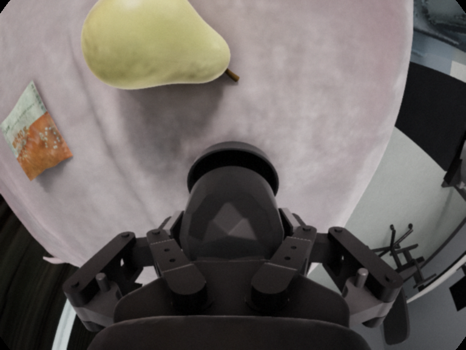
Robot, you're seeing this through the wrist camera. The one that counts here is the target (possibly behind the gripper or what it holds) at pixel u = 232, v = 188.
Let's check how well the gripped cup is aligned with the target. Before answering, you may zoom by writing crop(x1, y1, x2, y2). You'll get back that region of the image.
crop(110, 100, 340, 330)
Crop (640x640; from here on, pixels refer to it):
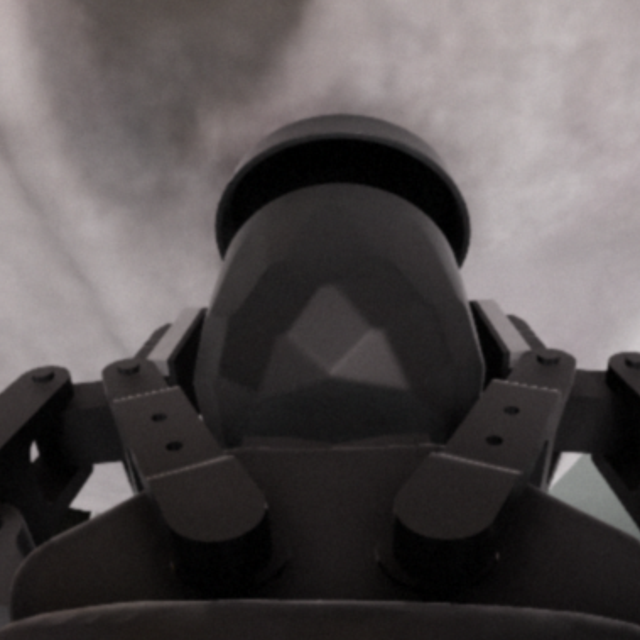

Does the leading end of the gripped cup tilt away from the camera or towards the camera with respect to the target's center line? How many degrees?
Away, 15 deg

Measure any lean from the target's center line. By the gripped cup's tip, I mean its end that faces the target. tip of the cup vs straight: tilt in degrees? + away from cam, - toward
+15°

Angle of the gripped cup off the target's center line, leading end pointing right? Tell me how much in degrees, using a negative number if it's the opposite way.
-1

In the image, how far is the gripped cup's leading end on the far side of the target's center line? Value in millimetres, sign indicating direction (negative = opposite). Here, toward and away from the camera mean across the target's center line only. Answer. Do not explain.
9.0

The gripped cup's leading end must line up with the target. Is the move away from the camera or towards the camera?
Towards
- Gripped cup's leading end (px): (339, 297)
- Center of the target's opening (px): (342, 245)
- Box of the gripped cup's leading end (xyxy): [220, 183, 458, 388]
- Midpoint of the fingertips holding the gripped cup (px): (340, 336)
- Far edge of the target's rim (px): (339, 324)
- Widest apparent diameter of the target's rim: 242 px
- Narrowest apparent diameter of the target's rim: 184 px
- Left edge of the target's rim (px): (221, 240)
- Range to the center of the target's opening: 17.4 cm
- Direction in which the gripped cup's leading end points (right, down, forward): [0.00, -0.38, 0.92]
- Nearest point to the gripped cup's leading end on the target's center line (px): (341, 276)
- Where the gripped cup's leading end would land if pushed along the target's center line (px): (340, 265)
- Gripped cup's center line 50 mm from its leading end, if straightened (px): (334, 439)
